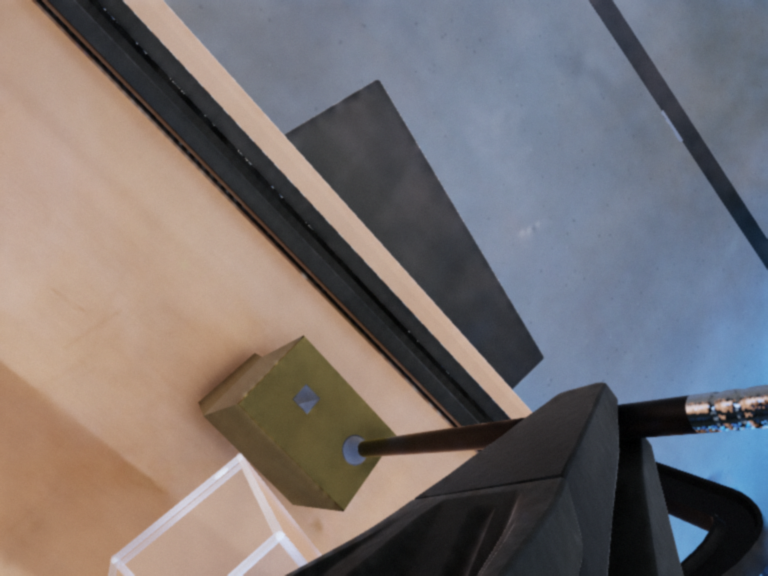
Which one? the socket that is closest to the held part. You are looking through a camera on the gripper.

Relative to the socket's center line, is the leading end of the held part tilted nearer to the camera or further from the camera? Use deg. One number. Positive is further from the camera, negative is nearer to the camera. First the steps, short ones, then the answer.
If it were straight, the held part would be seen about 30° from end-on
It's seen about 30° from end-on
Its back end leans 30 - 30 = 0°
Answer: 0
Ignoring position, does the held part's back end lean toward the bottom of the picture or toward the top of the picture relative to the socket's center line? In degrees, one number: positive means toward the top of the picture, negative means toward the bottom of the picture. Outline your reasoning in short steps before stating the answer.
Leading end at [362, 449]
50 mm back along its center line: [468, 438]
If it were straight, that would be at [466, 442]
The difference has a component of 3.8 px toward the top of the picture
At about 4.41 px/mm, that's 3.8 / 4.41 = 0.9 mm
Its back end leans asin(0.9 / 50) = 1° that way, so its leading end points toward the bottom of the picture
Answer: 1
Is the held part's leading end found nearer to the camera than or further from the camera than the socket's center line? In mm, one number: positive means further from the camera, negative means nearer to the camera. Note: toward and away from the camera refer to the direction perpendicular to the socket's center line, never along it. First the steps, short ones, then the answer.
Leading end at [362, 449], socket at [355, 450]
Gap along the axis ≈ 7.8 mm
Pushed straight in, it lands at [350, 450]
Its miss has a component of 4.5 px nearer to the camera
Scale that way ≈ 2.7 px/mm
Offset = 4.5 / 2.7 = 1.7 mm
Answer: -1.7
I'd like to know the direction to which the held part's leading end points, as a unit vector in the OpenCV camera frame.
[-0.53, 0.30, 0.79]
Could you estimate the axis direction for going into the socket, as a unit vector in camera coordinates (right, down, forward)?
[-0.53, 0.28, 0.80]
